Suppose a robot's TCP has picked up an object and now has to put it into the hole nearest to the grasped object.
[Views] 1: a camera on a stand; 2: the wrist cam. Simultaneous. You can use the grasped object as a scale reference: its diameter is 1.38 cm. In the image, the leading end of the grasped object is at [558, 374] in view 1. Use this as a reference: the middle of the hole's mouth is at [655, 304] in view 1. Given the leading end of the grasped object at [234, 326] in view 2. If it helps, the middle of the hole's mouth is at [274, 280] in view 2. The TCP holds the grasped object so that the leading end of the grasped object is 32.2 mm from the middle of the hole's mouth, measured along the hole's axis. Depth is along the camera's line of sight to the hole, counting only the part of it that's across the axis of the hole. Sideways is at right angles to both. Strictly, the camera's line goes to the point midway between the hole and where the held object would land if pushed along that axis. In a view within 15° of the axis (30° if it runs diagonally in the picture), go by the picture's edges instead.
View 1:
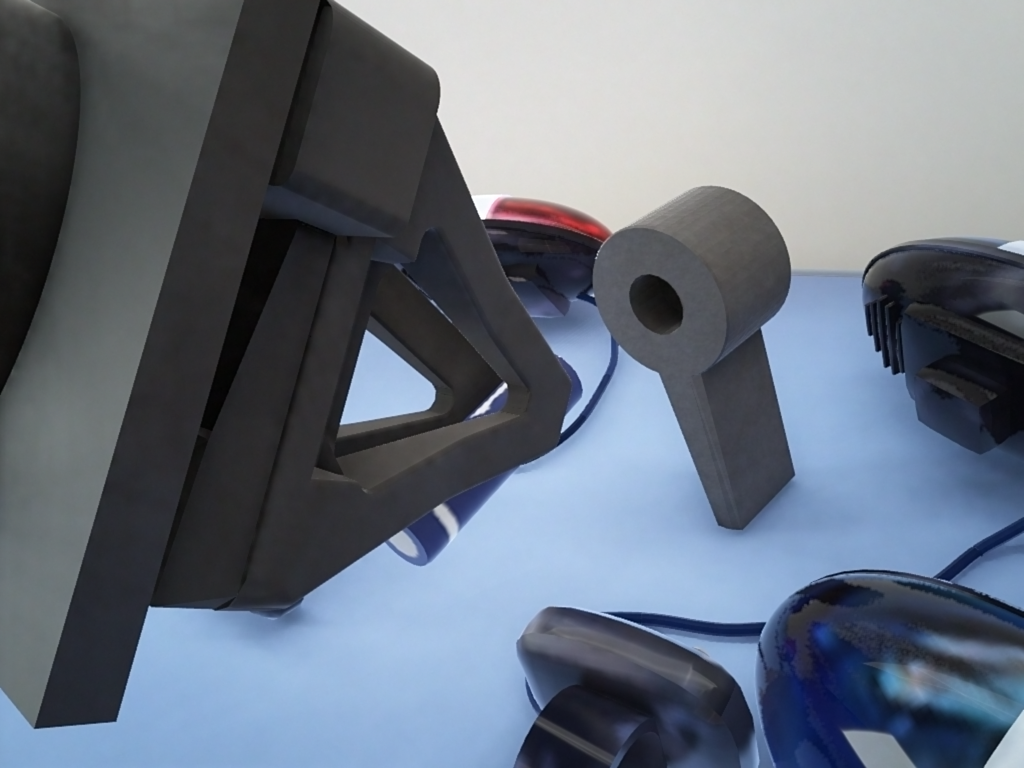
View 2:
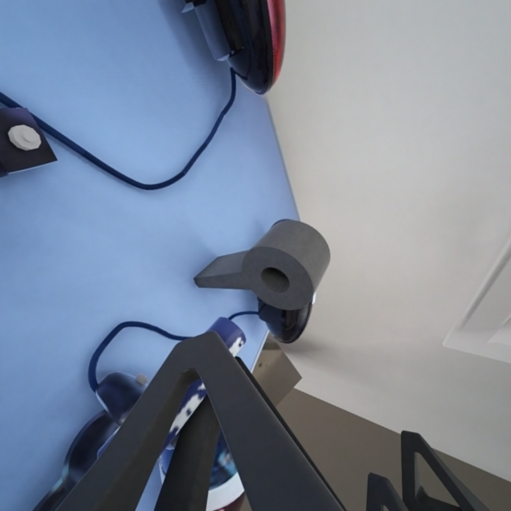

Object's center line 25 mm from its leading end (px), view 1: [486, 449]
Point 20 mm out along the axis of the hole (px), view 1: [600, 343]
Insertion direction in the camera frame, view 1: [0.69, -0.46, 0.55]
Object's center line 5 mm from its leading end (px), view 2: [225, 337]
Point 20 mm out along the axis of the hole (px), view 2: [254, 309]
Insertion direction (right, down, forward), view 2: [0.49, -0.53, 0.69]
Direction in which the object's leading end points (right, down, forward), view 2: [0.57, -0.59, 0.57]
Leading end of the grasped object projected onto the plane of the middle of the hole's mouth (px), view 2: [271, 277]
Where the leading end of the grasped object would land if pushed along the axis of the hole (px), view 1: [651, 310]

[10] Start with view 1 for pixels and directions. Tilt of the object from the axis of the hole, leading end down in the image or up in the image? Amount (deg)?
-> 9° up

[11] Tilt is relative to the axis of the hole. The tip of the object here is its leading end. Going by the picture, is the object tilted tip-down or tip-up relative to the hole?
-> tip-up

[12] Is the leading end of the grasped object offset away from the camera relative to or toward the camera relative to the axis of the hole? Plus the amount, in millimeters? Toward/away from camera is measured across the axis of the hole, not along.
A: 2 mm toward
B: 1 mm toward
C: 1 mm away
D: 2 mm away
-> D

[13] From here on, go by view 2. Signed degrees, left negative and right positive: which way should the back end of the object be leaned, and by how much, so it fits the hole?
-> +2°

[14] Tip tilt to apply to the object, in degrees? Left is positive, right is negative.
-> +2°
